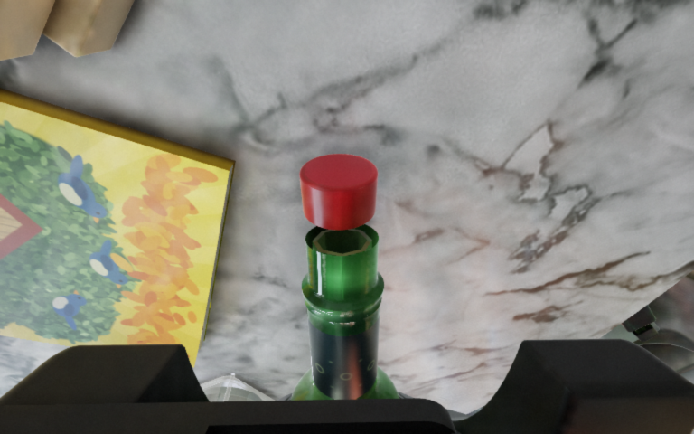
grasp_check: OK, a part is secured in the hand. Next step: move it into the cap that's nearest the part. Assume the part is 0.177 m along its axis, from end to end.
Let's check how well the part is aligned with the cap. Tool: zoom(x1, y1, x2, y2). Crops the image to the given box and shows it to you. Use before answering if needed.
zoom(250, 150, 530, 430)
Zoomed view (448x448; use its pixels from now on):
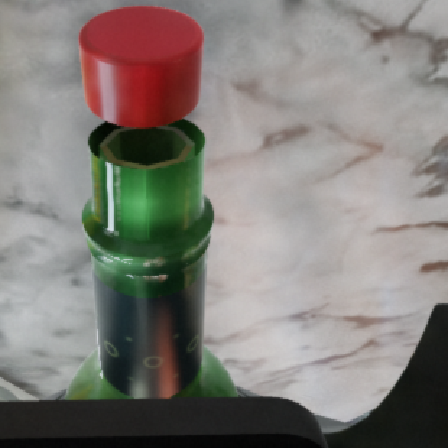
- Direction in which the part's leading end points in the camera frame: [-0.01, -0.91, -0.42]
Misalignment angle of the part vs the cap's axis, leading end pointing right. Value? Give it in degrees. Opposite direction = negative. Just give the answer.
0
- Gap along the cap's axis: 4.1 mm
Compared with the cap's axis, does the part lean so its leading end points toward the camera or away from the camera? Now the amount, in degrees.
Away, 12°
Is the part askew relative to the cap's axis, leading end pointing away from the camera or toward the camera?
Away
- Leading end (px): (146, 138)
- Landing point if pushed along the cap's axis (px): (146, 121)
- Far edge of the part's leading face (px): (146, 113)
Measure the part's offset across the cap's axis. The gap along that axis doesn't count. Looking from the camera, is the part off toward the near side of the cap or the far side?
Near side
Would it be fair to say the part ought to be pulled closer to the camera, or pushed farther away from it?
pushed
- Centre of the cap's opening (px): (142, 92)
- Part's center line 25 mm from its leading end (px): (148, 241)
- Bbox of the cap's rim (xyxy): [86, 63, 198, 126]
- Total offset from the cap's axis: 9.6 mm
